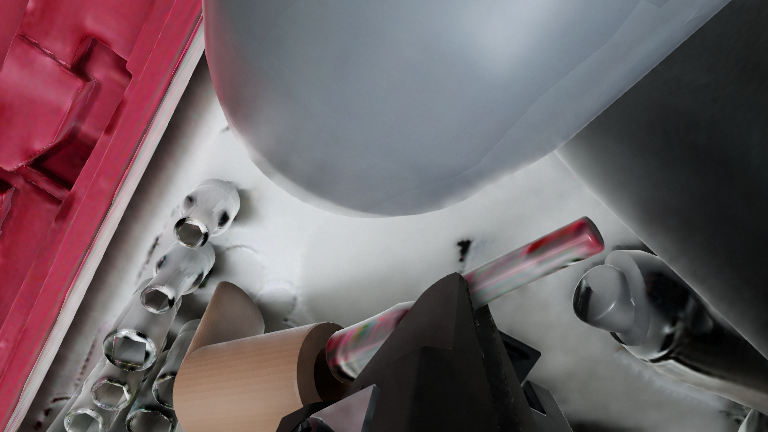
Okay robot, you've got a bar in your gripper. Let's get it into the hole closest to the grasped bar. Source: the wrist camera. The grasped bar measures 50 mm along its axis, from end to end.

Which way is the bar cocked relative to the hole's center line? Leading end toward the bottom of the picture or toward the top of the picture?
Down
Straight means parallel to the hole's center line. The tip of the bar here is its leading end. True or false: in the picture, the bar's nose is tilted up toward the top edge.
False
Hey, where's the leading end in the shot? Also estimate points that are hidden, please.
(340, 359)
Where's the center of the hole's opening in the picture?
(333, 375)
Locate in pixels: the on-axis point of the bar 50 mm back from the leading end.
(599, 237)
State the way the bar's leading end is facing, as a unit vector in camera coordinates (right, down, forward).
[-0.76, 0.46, 0.45]
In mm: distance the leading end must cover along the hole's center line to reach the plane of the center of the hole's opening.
2 mm
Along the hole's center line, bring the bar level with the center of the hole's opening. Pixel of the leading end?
(330, 361)
